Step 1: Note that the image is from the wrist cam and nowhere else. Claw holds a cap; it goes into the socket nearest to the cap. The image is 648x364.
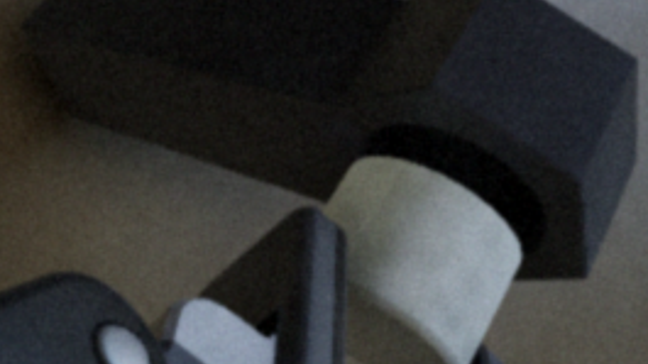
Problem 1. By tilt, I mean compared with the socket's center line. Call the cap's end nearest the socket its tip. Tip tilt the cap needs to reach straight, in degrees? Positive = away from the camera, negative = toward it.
+5.2°

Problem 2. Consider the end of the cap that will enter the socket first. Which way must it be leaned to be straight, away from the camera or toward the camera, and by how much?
Away from the camera, 5.2°

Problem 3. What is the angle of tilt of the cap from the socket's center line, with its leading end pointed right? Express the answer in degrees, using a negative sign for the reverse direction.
0.5

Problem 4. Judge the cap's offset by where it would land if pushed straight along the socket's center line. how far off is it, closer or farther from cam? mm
closer, 9 mm

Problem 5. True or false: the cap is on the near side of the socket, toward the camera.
True

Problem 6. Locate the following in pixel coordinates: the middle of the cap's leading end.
(432, 218)

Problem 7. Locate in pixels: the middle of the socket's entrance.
(450, 195)

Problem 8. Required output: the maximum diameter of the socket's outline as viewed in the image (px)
205 px

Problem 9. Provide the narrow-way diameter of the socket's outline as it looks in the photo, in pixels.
105 px

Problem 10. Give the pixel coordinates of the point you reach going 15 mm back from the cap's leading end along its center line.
(379, 312)

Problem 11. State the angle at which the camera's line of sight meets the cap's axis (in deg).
66.0°

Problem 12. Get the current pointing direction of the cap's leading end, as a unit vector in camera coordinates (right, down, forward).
[0.47, -0.73, 0.49]

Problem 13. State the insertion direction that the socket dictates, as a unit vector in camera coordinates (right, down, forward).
[0.45, -0.69, 0.57]

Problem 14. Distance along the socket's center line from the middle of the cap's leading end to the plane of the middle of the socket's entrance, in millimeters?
10 mm

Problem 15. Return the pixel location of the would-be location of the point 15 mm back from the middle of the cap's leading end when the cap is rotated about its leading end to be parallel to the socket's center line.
(382, 309)

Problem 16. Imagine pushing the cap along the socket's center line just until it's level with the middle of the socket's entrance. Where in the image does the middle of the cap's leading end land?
(461, 164)
